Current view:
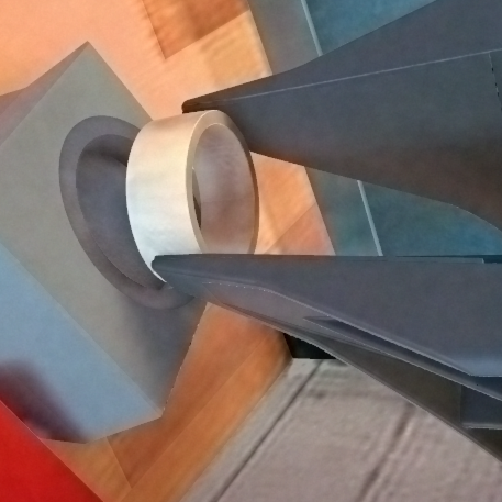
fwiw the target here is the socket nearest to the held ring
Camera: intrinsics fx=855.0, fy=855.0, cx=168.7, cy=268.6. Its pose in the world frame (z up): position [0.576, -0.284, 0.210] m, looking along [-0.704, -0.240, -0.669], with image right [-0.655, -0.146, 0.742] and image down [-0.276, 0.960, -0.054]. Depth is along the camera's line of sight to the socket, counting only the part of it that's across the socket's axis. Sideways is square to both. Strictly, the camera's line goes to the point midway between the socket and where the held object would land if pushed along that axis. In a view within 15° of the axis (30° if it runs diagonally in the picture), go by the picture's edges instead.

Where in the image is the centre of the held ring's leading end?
(169, 201)
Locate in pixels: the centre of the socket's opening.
(139, 210)
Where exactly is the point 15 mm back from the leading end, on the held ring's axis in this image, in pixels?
(225, 195)
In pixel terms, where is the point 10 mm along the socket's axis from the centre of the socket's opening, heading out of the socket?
(168, 194)
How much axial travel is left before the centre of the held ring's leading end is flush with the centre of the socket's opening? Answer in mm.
9.5 mm
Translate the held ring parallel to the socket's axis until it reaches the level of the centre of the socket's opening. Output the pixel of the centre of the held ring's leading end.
(141, 217)
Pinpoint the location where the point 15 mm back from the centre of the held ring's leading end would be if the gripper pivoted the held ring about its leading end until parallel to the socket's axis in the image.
(216, 175)
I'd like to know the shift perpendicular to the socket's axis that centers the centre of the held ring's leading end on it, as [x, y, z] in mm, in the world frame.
[0.5, -1.7, -0.6]
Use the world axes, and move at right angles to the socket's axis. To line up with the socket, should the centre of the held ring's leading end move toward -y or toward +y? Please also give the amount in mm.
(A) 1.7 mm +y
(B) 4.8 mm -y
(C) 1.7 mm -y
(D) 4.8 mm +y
C
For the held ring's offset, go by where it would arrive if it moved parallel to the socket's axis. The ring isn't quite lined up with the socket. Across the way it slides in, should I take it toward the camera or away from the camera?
away
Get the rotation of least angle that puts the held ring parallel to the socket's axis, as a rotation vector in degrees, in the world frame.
[14, 13, 4]
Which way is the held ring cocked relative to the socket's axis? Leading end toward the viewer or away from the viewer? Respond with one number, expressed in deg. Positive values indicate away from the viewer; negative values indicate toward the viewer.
-3
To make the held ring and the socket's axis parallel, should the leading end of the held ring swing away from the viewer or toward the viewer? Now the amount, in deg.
away, 3°
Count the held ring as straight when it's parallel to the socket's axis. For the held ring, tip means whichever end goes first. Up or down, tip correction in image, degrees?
Down 19°
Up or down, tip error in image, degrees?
Up 19°
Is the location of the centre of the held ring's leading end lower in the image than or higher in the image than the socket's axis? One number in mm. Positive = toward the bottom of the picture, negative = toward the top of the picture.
1.7
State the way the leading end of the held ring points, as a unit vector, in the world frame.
[0.21, 0.07, -0.98]
